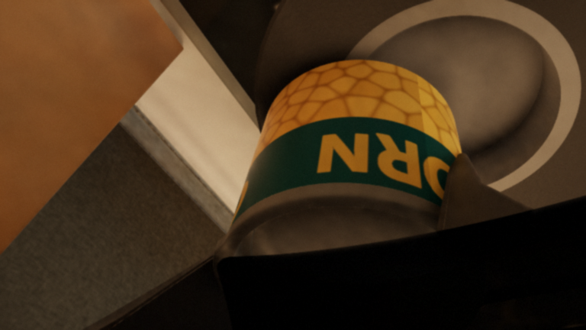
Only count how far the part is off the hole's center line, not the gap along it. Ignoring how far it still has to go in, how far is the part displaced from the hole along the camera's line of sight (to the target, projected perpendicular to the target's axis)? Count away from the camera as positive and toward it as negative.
+6.3 mm
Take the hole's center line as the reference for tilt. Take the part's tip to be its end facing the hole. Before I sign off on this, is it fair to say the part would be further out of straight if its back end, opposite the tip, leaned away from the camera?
Yes
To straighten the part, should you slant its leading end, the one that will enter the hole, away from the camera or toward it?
away
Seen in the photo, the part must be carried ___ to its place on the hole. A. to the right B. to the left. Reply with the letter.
A
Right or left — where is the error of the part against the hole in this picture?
Left
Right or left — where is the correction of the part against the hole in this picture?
Right
